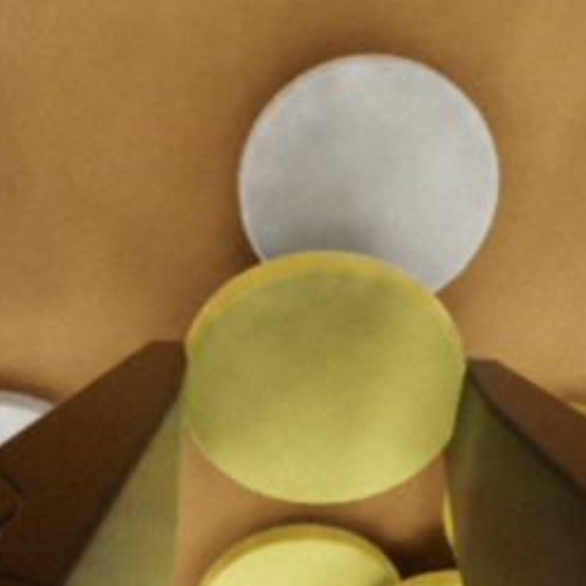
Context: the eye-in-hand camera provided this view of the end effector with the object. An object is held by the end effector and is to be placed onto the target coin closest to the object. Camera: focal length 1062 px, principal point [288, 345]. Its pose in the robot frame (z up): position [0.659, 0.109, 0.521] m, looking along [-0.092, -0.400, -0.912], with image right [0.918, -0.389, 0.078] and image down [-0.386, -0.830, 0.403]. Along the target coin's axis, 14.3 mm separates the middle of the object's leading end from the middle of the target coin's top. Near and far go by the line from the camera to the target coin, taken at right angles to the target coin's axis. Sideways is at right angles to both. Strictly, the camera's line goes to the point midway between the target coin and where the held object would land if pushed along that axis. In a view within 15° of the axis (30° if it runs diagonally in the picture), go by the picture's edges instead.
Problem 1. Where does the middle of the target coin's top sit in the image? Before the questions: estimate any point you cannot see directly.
[370, 193]
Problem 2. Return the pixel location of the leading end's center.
[321, 374]
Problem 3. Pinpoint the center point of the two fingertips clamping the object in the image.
[309, 397]
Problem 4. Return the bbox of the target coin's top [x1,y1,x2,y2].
[238, 59, 499, 314]
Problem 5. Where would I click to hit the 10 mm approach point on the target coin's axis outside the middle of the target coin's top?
[385, 220]
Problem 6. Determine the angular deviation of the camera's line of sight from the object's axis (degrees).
33.9°
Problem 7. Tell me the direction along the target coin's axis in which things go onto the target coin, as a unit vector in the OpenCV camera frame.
[-0.08, -0.40, 0.91]
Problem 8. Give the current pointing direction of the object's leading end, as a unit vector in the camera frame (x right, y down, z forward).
[-0.01, -0.53, 0.85]
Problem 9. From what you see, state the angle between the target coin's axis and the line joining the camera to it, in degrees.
18.0°
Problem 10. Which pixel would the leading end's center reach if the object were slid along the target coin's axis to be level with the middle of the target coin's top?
[308, 320]
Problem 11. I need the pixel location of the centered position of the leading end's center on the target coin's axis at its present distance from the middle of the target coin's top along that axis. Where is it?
[392, 233]
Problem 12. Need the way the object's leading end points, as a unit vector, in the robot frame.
[0.12, 0.11, -0.99]
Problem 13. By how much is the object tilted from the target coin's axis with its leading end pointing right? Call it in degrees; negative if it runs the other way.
6.6
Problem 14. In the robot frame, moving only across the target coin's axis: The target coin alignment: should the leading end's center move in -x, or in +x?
+x
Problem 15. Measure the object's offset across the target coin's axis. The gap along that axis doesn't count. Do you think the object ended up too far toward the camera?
No
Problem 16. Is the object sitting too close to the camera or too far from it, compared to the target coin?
Too far
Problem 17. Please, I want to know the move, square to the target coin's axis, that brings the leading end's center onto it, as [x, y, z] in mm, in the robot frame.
[11.9, 10.9, 0.0]
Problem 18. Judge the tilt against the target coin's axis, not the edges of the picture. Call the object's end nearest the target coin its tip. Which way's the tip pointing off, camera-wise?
Toward the camera.
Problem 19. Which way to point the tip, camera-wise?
Away from the camera.
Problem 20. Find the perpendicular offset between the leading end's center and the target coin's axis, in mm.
16 mm
